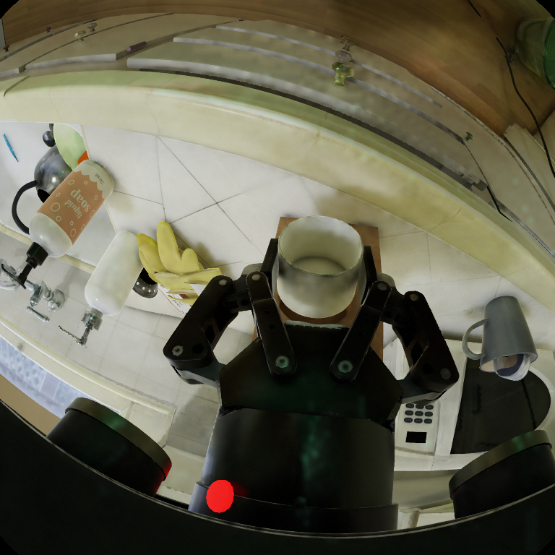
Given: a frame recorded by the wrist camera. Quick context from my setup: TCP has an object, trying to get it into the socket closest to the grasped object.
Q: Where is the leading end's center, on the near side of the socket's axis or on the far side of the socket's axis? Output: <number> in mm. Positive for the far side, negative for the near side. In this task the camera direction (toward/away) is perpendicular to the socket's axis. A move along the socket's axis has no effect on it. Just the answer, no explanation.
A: -5.6
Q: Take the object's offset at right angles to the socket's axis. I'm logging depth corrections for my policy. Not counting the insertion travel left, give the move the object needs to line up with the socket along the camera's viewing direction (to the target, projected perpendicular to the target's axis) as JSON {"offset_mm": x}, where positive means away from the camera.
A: {"offset_mm": 5.6}
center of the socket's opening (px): (314, 295)
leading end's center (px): (316, 285)
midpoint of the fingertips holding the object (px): (319, 249)
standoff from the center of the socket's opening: 25.4 mm
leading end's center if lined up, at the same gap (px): (316, 279)
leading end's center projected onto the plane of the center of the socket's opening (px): (314, 300)
